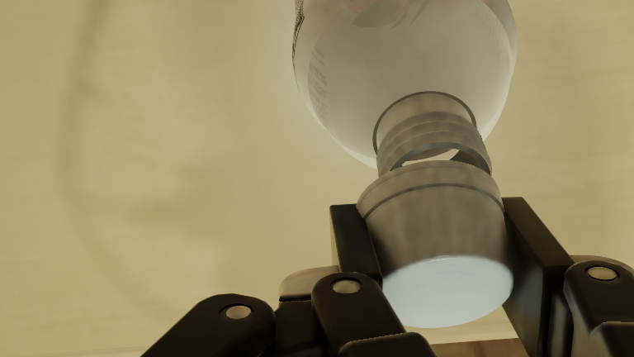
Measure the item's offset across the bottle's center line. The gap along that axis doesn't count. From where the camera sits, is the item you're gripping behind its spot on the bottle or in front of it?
In front

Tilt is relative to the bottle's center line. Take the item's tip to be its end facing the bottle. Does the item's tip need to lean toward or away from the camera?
It needs to lean away from the camera.

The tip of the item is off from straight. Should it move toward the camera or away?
away

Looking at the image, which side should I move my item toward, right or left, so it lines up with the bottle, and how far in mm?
Right, 4 mm

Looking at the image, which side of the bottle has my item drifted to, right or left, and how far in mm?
Left, 4 mm

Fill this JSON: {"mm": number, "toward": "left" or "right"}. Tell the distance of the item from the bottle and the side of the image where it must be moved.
{"mm": 4, "toward": "right"}
